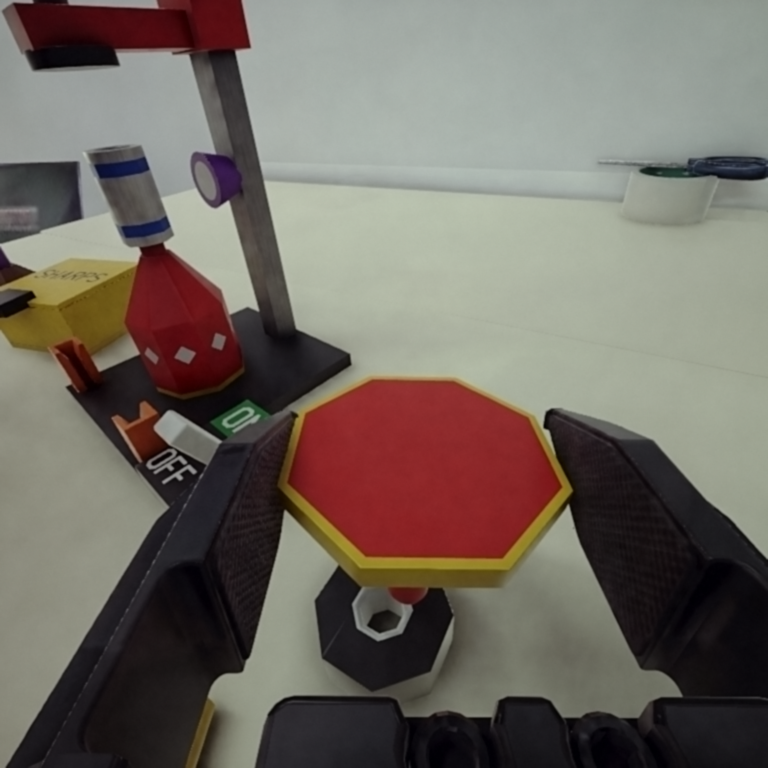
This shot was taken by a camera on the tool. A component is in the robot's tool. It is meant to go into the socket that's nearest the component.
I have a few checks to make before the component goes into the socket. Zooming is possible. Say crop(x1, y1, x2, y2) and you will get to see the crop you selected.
crop(330, 480, 520, 670)
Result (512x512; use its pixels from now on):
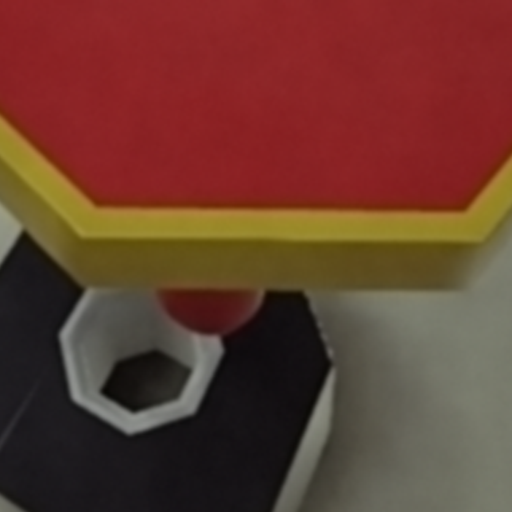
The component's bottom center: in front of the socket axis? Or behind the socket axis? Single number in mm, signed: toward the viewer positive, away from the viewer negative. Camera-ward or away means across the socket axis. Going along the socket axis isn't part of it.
1.5
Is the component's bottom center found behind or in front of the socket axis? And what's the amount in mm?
1.5 mm in front
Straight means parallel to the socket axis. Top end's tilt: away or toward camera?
away
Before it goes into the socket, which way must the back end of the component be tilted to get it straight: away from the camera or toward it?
The back end must be tilted 3° toward the camera.
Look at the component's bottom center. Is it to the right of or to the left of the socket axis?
Right
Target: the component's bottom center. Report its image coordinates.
(206, 291)
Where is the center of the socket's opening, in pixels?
(140, 342)
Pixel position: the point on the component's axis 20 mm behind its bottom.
(217, 185)
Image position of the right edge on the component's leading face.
(257, 288)
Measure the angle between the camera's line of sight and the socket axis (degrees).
25
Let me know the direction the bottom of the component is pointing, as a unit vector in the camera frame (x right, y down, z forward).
[-0.03, 0.84, 0.55]
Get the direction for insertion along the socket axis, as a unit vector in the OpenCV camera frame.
[0.06, 0.80, 0.60]
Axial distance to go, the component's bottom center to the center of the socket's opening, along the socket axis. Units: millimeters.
14.0 mm
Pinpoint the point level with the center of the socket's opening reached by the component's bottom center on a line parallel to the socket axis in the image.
(210, 347)
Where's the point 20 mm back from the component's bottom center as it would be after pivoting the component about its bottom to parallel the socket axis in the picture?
(201, 196)
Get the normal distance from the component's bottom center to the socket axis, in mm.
8.7
